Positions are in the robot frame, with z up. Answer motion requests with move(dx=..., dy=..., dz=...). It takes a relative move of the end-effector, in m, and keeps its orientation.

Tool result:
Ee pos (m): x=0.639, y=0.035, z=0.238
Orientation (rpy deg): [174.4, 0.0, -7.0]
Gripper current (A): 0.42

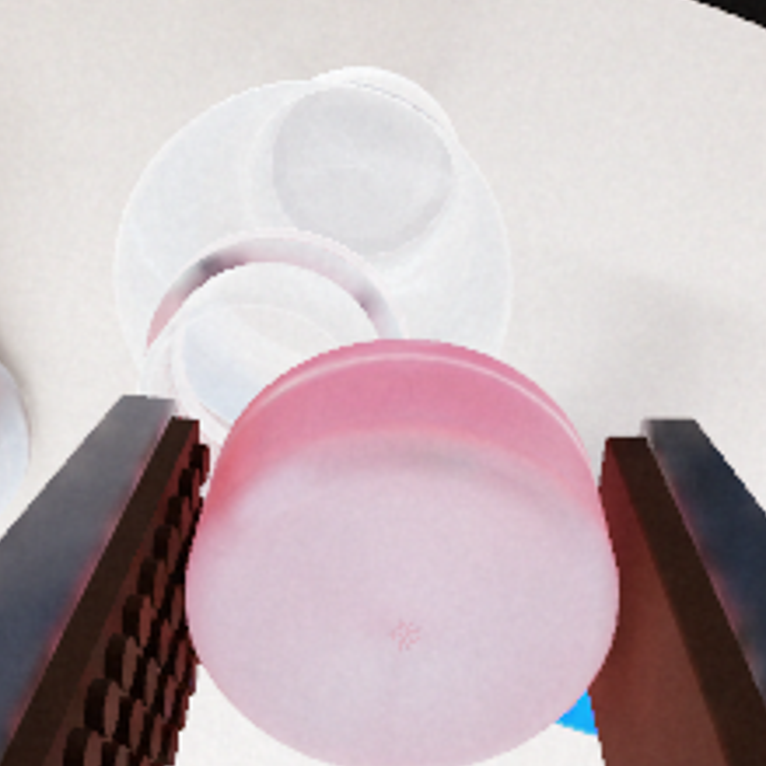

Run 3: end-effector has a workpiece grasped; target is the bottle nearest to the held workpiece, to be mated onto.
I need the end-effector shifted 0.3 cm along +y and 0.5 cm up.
move(dx=0.000, dy=0.003, dz=0.005)
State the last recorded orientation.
[174.4, 0.0, -7.0]
